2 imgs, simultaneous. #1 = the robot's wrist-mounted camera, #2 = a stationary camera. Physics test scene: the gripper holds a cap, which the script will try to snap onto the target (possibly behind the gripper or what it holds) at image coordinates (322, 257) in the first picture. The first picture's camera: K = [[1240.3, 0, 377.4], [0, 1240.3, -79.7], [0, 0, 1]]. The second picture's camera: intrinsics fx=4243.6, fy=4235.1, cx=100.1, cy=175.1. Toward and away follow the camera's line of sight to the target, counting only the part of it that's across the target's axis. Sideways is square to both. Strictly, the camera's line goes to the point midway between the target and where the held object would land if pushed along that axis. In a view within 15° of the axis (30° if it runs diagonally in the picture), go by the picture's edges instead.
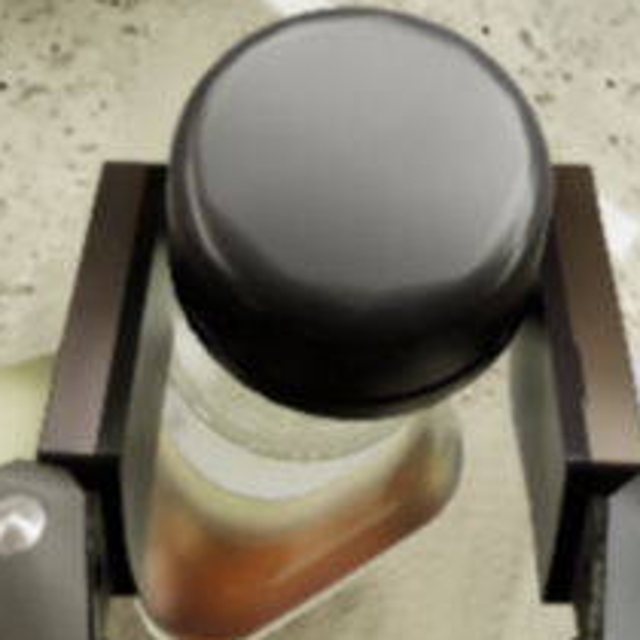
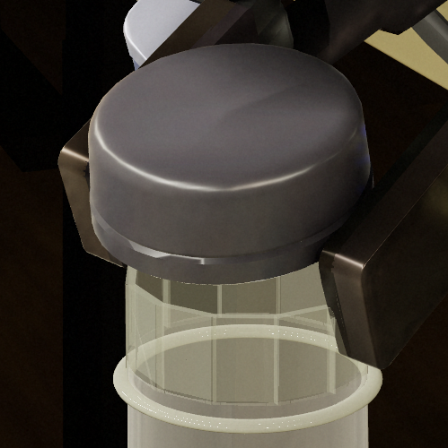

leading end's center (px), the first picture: [353, 232]
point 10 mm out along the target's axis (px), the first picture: [333, 231]
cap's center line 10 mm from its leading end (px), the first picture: [358, 180]
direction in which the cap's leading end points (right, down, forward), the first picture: [-0.06, 0.70, 0.71]
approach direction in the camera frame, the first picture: [-0.15, 0.51, 0.85]
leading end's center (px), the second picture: [233, 204]
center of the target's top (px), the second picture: [246, 274]
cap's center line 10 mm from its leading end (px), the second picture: [228, 145]
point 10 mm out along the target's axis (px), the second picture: [246, 207]
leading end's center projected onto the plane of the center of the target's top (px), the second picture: [233, 271]
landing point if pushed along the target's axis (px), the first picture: [341, 257]
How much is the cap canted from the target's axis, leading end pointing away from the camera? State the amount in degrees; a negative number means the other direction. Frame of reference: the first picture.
-11
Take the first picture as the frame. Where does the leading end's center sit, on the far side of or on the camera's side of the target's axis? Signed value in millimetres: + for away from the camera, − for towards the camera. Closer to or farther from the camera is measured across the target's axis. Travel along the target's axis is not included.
1
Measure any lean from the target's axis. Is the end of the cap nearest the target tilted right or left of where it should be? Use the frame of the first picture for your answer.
right
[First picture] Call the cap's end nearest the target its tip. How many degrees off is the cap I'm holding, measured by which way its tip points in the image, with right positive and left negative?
9°
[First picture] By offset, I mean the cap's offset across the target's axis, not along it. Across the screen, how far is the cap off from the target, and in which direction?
2 mm to the right
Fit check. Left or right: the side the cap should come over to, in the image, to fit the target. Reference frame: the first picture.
Left
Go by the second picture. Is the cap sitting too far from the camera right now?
Yes
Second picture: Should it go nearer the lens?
Yes
